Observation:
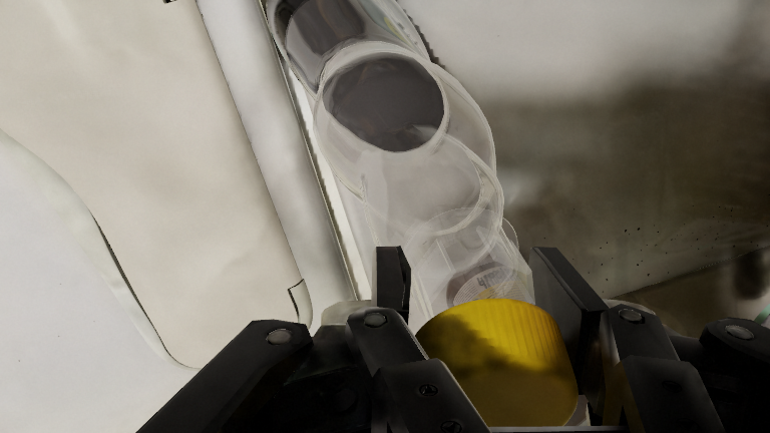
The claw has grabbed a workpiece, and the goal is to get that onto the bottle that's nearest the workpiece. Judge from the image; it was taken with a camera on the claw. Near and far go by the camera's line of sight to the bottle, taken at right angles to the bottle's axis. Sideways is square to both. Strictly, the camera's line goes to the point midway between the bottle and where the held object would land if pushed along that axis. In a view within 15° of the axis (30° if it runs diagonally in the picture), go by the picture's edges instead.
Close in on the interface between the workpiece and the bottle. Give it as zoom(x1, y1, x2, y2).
zoom(340, 113, 660, 433)
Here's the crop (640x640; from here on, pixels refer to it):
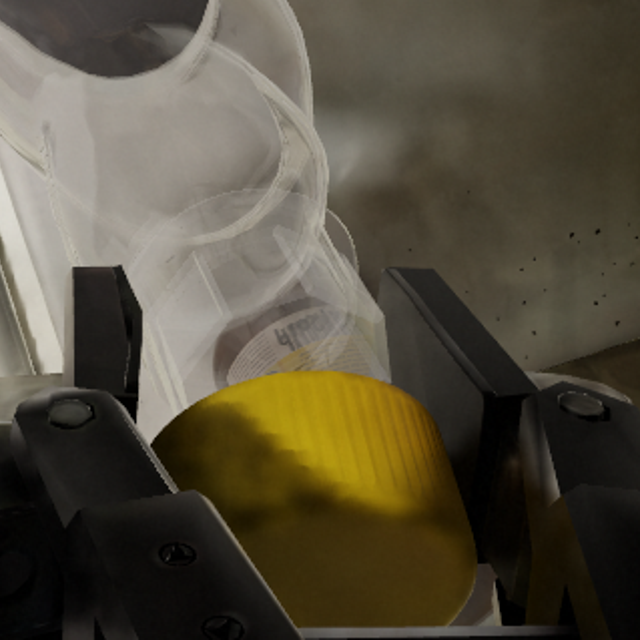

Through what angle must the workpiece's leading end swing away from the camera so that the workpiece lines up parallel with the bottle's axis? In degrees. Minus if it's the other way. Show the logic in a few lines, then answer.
Leading end at x=289, y=471
10 mm back along its center line: x=305, y=545
If it were straight, that would be at x=319, y=537
The difference has a component of 2.8 px away from the camera
At about 5.97 px/mm, that's 2.8 / 5.97 = 0.5 mm
Its back end leans asin(0.5 / 10) = 3° that way, so its leading end points toward the camera
Answer: +3

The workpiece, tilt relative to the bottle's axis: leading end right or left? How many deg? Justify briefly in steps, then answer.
Leading end at x=289, y=471
10 mm back along its center line: x=305, y=545
If it were straight, that would be at x=319, y=537
The difference has a component of 17.1 px left
At about 9.28 px/mm, that's 17.1 / 9.28 = 1.8 mm
Its back end leans asin(1.8 / 10) = 10° that way, so its leading end points right
Answer: right, 10°
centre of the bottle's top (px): x=283, y=382
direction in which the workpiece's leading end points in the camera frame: [-0.05, -0.64, 0.77]
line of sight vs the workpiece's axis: 53°
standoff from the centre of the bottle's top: 14.0 mm
